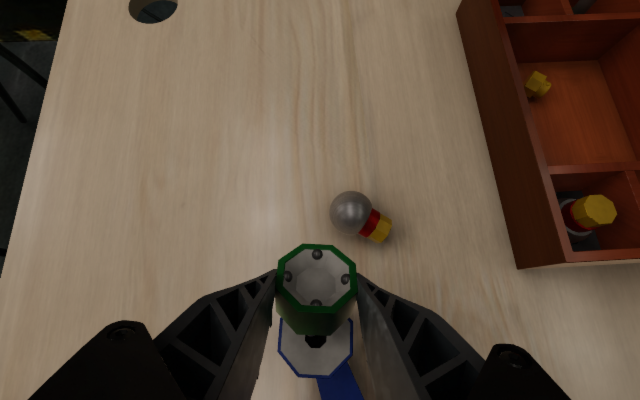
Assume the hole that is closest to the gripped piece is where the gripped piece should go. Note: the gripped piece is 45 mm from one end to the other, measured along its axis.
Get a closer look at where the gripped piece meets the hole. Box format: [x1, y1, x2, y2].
[270, 280, 370, 380]
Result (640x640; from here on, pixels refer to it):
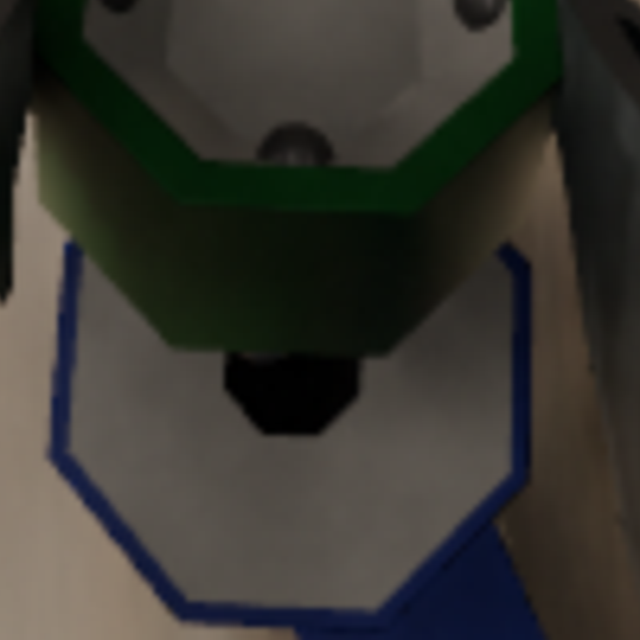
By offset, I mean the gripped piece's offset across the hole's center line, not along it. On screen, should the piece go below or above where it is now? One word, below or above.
below
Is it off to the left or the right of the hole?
left
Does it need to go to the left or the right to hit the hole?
right
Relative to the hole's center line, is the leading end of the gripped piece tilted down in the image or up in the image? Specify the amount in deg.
30° down
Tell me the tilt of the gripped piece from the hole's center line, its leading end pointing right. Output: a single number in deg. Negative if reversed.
-3
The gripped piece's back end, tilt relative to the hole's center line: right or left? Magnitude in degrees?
3° right
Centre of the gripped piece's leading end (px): (262, 324)
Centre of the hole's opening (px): (294, 361)
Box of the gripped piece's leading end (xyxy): [218, 281, 307, 368]
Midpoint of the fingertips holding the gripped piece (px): (291, 66)
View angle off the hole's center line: 6°
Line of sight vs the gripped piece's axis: 25°
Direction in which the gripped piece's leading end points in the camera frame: [-0.07, 0.74, 0.67]
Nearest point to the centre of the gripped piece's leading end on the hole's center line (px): (294, 370)
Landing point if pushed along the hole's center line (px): (264, 317)
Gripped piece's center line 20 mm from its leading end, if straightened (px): (257, 355)
